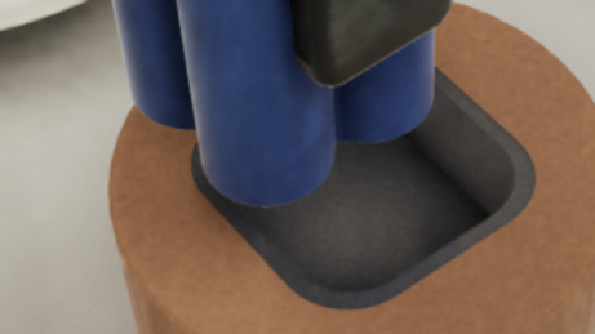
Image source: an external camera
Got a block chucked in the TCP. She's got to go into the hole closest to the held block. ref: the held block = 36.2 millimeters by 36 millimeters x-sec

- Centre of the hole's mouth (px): [362, 168]
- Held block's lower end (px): [281, 90]
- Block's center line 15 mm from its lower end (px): [274, 14]
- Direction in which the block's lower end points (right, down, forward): [0.01, 0.59, 0.81]
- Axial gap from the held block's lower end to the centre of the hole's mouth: 15 mm
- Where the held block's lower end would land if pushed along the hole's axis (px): [287, 157]
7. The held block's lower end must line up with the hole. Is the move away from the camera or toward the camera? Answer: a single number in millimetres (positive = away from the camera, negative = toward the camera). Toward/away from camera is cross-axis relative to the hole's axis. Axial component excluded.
-3
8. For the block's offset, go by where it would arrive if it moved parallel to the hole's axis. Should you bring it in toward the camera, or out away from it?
In toward the camera
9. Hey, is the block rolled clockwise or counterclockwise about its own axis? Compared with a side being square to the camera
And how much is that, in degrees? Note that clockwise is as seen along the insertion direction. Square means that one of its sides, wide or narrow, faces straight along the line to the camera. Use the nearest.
Counterclockwise, 33°
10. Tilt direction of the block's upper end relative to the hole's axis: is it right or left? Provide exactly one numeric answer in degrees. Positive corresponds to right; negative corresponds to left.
0
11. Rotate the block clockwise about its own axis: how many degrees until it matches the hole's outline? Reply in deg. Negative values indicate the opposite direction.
1
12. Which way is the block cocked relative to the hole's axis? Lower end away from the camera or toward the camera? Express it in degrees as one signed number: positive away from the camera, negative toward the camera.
-1
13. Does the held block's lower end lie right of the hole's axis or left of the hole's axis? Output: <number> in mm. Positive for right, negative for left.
-11
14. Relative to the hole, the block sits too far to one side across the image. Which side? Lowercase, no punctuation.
left
